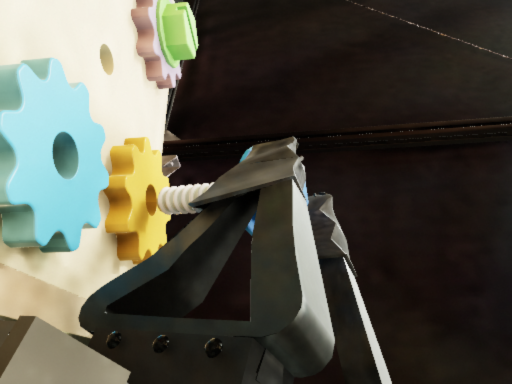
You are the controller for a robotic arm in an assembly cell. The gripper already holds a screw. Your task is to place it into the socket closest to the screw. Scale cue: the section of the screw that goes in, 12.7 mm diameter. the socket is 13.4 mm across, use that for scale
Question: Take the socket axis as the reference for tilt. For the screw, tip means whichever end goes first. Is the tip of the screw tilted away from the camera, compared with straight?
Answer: Yes
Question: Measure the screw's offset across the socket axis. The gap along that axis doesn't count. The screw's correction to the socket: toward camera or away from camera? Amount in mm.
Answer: Away from camera, 4 mm.
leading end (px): (164, 199)
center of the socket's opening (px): (151, 200)
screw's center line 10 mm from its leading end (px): (183, 198)
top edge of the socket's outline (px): (150, 184)
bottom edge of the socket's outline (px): (152, 216)
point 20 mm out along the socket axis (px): (197, 197)
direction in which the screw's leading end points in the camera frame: [-0.86, 0.07, 0.50]
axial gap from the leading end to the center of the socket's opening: 7 mm
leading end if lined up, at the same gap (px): (167, 199)
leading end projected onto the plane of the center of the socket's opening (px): (148, 200)
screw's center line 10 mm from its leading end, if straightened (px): (187, 198)
